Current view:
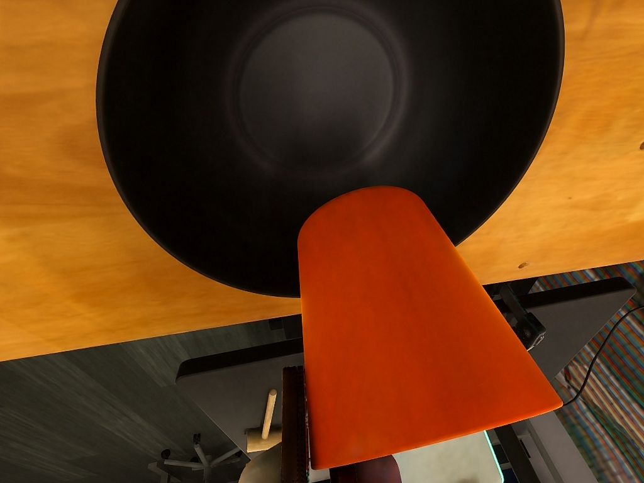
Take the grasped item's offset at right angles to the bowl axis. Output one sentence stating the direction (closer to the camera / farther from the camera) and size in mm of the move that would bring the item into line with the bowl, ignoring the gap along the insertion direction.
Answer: Move it 25.5 mm closer to the camera.

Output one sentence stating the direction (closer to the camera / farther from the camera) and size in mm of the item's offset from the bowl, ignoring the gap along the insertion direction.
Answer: The item is 25.5 mm farther from the camera.

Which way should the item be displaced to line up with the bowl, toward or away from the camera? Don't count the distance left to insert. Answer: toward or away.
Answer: toward

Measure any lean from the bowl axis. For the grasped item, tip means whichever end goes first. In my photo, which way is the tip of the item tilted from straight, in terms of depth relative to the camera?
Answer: Toward the camera
